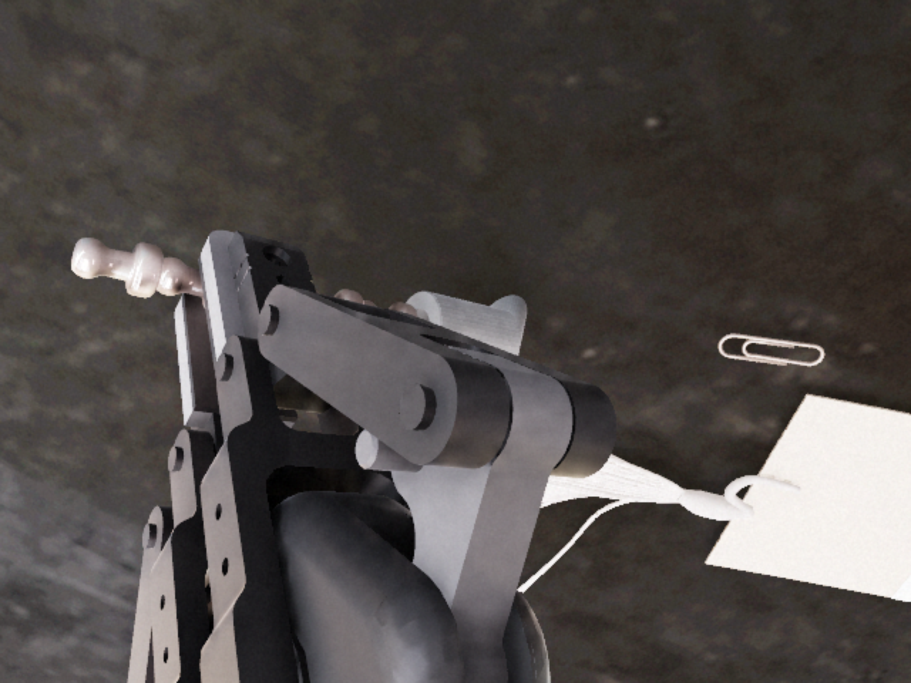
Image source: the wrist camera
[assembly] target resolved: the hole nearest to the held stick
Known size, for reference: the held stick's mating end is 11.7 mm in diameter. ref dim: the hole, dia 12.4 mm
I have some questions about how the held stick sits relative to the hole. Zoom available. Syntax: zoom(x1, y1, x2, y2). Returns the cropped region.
zoom(360, 260, 510, 410)
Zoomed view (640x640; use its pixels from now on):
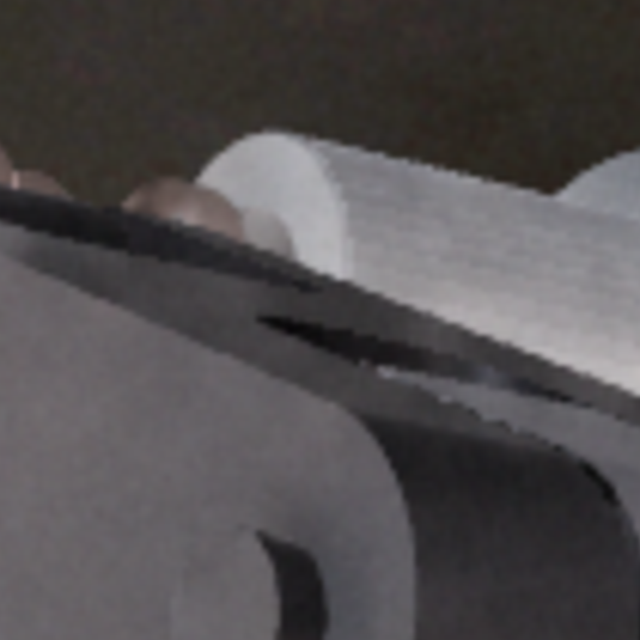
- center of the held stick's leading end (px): [207, 281]
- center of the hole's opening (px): [240, 301]
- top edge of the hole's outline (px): [260, 203]
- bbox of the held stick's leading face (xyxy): [157, 191, 258, 372]
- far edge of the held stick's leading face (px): [161, 272]
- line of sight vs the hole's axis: 57 deg
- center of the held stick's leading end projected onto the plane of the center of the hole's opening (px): [230, 286]
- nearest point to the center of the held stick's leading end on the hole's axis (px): [217, 296]

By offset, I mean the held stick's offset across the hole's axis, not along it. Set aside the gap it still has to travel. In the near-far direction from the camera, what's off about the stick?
It's too far from the camera.

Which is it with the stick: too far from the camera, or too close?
Too far from the camera, 1.5 mm.

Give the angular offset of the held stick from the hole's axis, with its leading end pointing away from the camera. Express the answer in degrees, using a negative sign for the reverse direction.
-1
